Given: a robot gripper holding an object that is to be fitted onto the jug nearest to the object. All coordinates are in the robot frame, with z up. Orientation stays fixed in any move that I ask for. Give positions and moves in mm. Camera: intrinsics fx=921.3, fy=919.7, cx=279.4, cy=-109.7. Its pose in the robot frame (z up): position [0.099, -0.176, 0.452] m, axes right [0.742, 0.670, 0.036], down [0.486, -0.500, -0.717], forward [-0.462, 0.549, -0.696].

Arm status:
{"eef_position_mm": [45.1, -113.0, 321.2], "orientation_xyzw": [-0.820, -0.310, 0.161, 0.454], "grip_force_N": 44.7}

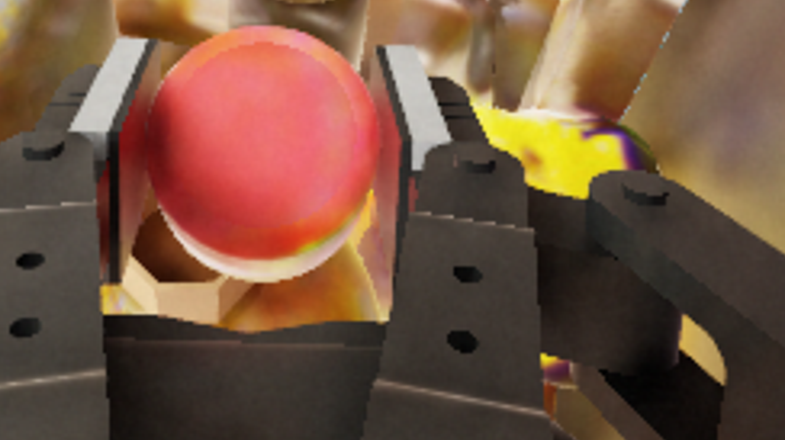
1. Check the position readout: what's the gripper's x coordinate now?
45.1 mm
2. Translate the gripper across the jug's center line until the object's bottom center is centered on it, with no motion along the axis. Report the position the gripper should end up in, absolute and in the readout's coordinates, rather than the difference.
[29.5, -117.0, 321.2]
